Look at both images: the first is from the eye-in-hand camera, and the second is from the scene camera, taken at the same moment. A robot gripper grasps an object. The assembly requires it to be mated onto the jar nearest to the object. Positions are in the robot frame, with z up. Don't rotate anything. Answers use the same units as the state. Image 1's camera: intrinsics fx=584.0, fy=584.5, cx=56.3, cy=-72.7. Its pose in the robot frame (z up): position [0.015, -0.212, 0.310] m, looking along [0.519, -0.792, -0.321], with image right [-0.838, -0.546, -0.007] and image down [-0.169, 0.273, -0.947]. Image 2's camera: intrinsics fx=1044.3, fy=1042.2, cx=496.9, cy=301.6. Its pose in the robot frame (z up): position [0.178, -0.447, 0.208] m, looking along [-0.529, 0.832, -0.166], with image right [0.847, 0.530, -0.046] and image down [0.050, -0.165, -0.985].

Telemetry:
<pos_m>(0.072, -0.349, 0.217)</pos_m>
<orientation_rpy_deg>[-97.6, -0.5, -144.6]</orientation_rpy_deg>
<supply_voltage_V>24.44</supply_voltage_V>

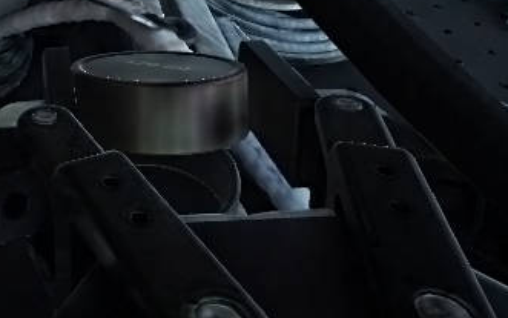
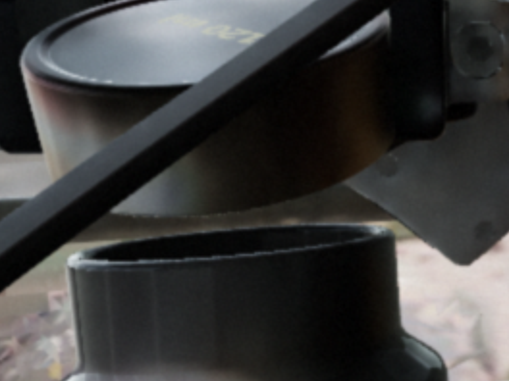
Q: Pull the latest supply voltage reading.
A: 24.44 V
